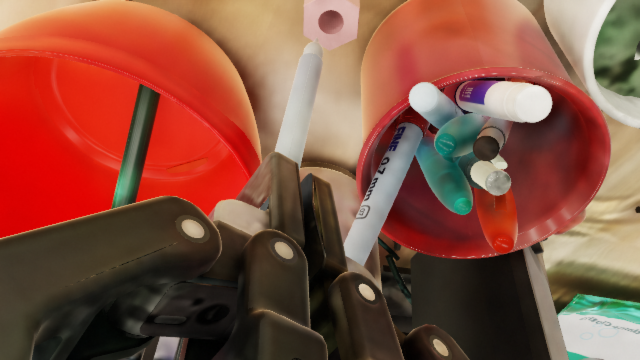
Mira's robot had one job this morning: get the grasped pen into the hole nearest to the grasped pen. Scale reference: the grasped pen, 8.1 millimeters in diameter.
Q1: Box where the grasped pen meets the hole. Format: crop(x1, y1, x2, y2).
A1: crop(260, 0, 380, 120)
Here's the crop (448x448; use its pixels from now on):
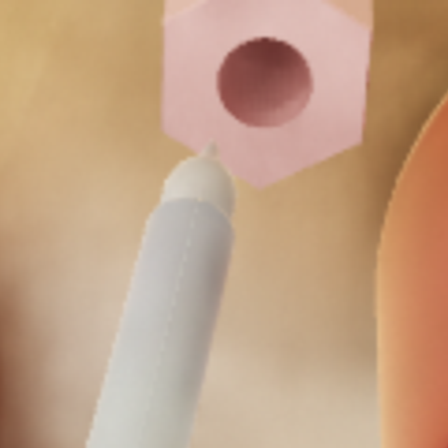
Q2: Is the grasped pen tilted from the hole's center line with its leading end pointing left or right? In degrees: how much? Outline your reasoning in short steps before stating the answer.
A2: Leading end at (213, 140)
30 mm back along its center line: (161, 353)
If it were straight, that would be at (199, 308)
The difference has a component of 35.7 px left
At about 11.96 px/mm, that's 35.7 / 11.96 = 3.0 mm
Its tail end leans asin(3.0 / 30) = 6° that way, so its leading end points right
Answer: Right, 6 degrees
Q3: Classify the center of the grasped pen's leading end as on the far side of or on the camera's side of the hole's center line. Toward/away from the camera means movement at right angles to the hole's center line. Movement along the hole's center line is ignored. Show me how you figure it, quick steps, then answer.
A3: Leading end at (213, 140), hole at (264, 83)
Gap along the axis ≈ 9.1 mm
Pushed straight in, it lands at (217, 97)
Its miss has a component of 17.4 px away from the camera
Scale that way ≈ 9.7 px/mm
Offset = 17.4 / 9.7 = 1.8 mm
Answer: Far side
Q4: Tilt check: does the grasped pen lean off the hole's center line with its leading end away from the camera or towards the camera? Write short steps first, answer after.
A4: Leading end at (213, 140)
30 mm back along its center line: (161, 353)
If it were straight, that would be at (199, 308)
The difference has a component of 51.4 px away from the camera
At about 10.3 px/mm, that's 51.4 / 10.3 = 5.0 mm
Its tail end leans asin(5.0 / 30) = 10° that way, so its leading end points towards the camera
Answer: Towards
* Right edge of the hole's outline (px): (312, 87)
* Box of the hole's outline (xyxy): [217, 37, 312, 128]
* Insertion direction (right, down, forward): [0.04, -0.66, 0.75]
